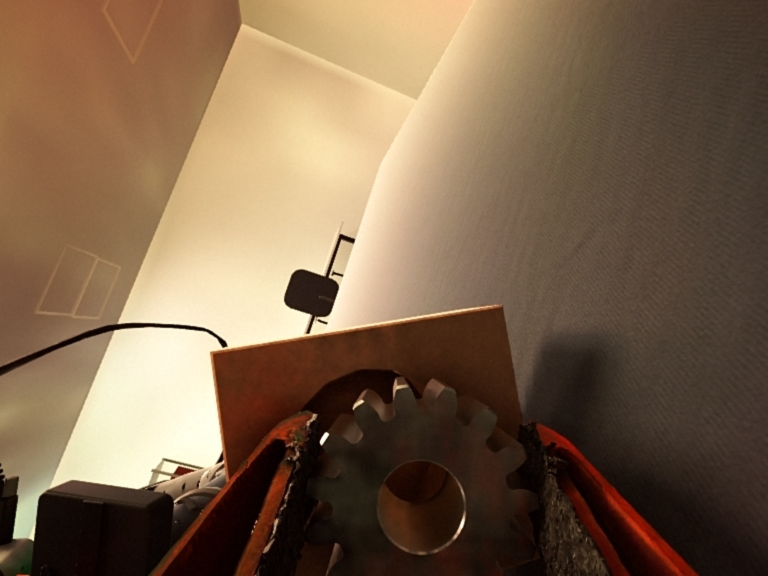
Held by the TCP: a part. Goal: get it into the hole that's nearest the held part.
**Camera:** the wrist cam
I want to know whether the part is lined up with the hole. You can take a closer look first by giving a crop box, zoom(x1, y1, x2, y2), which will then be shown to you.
zoom(200, 166, 610, 576)
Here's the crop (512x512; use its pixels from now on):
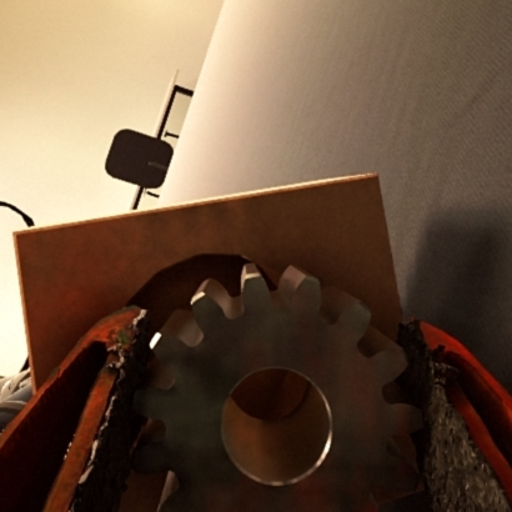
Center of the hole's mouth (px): (216, 362)
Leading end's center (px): (267, 376)
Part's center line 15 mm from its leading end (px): (271, 402)
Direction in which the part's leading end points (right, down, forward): [0.02, 0.14, 0.99]
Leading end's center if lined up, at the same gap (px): (224, 373)
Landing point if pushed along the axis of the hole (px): (255, 364)
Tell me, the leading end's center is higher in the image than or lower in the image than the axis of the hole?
Lower
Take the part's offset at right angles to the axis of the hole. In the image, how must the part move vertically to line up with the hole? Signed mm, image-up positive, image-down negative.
+1.0 mm
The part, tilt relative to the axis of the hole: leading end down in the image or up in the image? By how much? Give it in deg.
2 degrees down
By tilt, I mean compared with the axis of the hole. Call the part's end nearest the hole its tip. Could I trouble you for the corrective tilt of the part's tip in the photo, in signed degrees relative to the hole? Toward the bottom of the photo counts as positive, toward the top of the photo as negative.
-2°
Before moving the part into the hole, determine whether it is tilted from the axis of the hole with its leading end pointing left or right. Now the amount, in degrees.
14 degrees right
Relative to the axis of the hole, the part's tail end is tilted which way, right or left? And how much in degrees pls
14 degrees left
